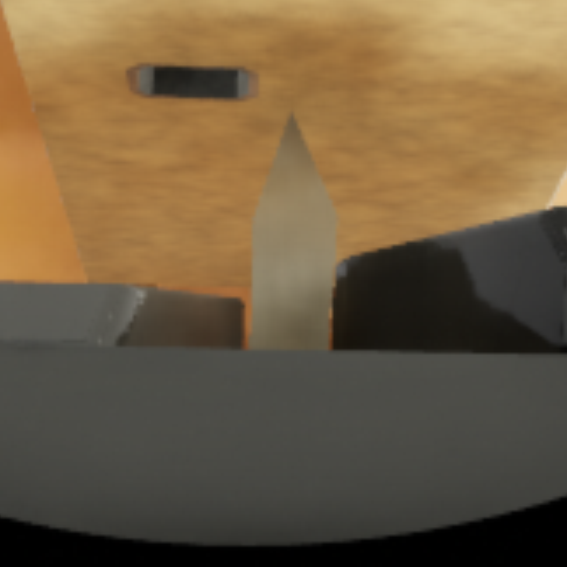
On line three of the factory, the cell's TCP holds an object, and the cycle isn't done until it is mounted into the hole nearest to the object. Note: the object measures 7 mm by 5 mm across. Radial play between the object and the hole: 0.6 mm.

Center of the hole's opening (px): (193, 82)
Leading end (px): (292, 111)
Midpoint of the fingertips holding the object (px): (286, 379)
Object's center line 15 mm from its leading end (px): (287, 314)
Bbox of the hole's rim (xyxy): [134, 66, 249, 98]
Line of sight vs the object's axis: 71°
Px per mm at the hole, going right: 13.8
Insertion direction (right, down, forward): [0.00, -0.93, 0.36]
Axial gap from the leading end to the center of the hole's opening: 2.0 mm
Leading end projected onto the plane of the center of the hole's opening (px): (293, 86)
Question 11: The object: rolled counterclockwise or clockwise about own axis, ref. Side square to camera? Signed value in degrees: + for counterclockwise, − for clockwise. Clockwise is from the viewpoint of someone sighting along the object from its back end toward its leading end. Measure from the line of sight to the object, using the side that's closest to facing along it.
+2
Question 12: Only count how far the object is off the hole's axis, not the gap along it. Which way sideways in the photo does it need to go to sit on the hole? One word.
left
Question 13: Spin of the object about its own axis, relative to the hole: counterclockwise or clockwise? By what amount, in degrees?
Counterclockwise, 3°
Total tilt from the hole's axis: 0°
